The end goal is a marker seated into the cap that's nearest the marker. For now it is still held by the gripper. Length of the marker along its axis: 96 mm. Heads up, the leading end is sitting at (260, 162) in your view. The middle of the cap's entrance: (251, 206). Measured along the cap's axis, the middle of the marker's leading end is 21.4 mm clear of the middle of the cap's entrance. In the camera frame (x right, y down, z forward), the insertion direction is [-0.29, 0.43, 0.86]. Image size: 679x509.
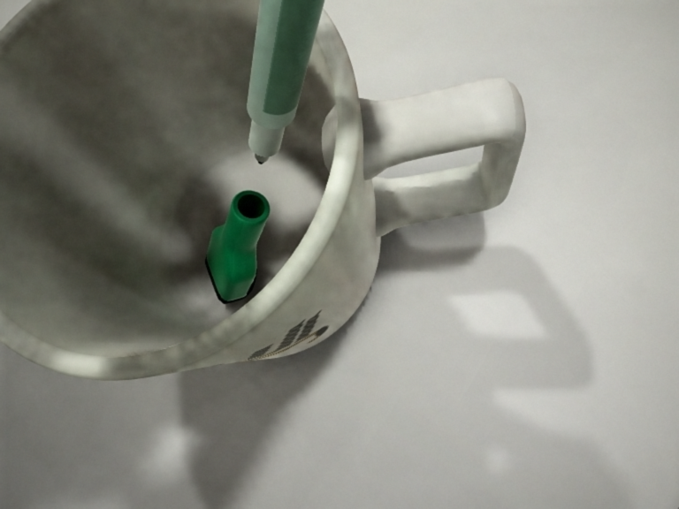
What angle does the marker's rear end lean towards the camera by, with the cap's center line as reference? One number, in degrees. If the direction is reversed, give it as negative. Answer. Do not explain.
4

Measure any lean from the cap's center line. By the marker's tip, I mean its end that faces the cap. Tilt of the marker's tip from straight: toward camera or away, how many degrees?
Away, 4°

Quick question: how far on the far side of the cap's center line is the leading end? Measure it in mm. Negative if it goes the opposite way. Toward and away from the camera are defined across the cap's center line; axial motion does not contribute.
-1.1

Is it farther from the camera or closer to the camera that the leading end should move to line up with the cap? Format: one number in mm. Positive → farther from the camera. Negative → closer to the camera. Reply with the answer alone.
1.1

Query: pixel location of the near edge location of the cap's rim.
(247, 217)

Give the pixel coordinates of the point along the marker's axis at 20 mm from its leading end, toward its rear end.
(270, 112)

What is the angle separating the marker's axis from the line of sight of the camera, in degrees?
31

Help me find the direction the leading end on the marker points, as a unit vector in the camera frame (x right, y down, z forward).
[-0.21, 0.38, 0.90]

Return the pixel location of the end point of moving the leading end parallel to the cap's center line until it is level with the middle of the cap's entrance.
(245, 208)

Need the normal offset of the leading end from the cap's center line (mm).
1.7
